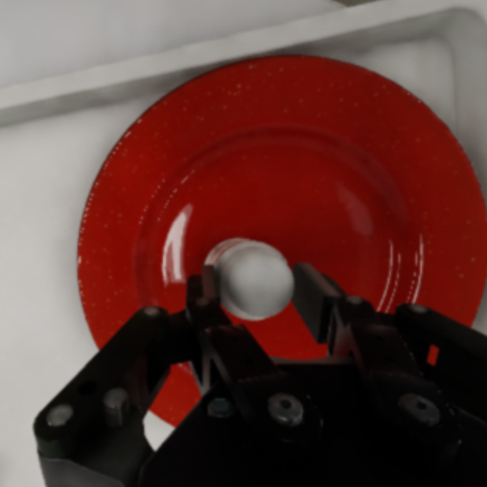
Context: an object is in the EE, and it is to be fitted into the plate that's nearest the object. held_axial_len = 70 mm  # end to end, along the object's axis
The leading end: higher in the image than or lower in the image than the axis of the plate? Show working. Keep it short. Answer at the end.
Leading end at (238,273), plate at (272,266)
Gap along the axis ≈ 7.7 mm
Pushed straight in, it lands at (236,270)
Its miss has a component of 4.5 px down in the image
Scale that way ≈ 1.48 px/mm
Offset = 4.5 / 1.48 = 3.0 mm
So: lower
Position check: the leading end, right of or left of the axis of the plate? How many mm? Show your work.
Leading end at (238,273), plate at (272,266)
Gap along the axis ≈ 7.7 mm
Pushed straight in, it lands at (236,270)
Its miss has a component of 35.5 px left
Scale that way ≈ 1.54 px/mm
Offset = 35.5 / 1.54 = 23.1 mm
So: left, 23.1 mm
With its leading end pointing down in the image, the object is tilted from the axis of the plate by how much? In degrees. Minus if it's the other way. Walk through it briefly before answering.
Leading end at (238,273)
50 mm back along its center line: (253,280)
If it were straight, that would be at (252,299)
The difference has a component of 17.9 px up in the image
At about 1.97 px/mm, that's 17.9 / 1.97 = 9.1 mm
Its back end leans asin(9.1 / 50) = 10° that way, so its leading end points down in the image
So: 10
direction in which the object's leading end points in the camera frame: [0.04, -0.01, 1.00]
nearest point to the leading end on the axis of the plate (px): (275,269)
